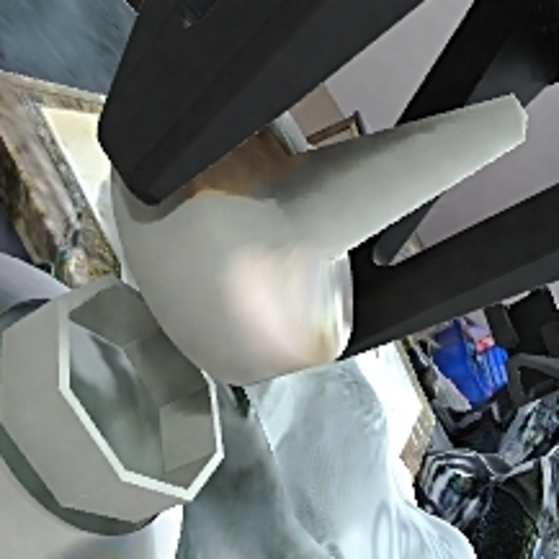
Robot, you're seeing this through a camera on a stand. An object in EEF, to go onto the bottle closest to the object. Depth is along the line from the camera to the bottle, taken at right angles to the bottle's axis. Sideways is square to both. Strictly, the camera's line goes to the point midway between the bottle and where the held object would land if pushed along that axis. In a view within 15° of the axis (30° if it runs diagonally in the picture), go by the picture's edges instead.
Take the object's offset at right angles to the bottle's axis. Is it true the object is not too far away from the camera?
No
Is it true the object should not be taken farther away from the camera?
Yes
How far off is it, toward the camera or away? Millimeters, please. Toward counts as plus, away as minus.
-13.1 mm
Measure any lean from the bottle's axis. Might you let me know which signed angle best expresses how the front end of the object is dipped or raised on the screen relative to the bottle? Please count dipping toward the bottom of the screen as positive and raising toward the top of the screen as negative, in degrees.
-6°
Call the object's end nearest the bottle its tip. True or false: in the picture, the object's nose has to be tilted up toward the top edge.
False
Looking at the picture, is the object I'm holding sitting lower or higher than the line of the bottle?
higher
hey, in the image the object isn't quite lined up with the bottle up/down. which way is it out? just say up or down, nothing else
up
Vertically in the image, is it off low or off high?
High
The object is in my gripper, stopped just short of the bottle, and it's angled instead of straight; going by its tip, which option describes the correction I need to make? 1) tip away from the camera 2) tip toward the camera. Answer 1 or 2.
2
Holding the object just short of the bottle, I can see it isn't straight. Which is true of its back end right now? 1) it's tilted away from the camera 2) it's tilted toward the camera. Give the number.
2
